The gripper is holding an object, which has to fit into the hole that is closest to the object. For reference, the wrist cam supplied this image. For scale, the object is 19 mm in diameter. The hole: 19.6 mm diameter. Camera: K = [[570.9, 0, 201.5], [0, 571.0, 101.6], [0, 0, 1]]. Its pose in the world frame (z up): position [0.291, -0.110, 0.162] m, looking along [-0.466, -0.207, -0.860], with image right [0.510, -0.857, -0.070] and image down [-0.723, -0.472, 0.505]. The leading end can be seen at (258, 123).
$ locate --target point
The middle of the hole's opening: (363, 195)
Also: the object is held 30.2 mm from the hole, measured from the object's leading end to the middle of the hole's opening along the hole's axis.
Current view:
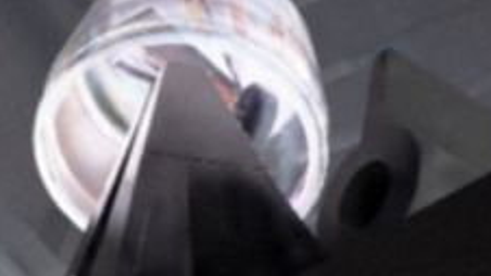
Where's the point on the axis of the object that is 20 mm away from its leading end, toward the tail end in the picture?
(188, 93)
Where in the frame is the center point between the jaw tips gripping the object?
(175, 70)
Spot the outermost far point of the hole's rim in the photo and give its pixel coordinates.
(346, 185)
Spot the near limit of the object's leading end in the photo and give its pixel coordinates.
(272, 130)
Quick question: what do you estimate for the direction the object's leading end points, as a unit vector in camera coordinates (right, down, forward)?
[0.88, 0.37, 0.29]
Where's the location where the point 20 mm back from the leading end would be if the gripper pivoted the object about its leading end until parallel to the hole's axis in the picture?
(190, 85)
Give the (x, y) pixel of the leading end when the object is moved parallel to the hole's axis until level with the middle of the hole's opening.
(354, 176)
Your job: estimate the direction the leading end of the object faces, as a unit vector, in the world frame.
[0.05, -0.99, -0.12]
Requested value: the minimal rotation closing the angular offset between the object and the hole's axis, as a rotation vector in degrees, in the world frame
[-7, 0, -3]
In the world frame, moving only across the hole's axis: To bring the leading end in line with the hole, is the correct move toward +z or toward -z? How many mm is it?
9.3 mm +z
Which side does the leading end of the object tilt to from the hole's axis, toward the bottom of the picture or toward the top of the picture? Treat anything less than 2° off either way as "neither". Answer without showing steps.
Up
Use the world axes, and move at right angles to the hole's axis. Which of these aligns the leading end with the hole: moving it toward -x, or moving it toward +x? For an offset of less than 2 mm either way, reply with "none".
none
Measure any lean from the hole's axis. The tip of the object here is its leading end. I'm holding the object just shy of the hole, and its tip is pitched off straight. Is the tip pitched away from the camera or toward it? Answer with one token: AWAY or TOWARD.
AWAY
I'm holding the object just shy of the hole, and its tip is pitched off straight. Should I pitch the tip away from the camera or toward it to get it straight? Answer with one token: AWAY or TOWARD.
TOWARD
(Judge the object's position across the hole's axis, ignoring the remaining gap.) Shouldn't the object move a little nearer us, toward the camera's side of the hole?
Yes
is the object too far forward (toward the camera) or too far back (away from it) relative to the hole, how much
too far back, 8.8 mm
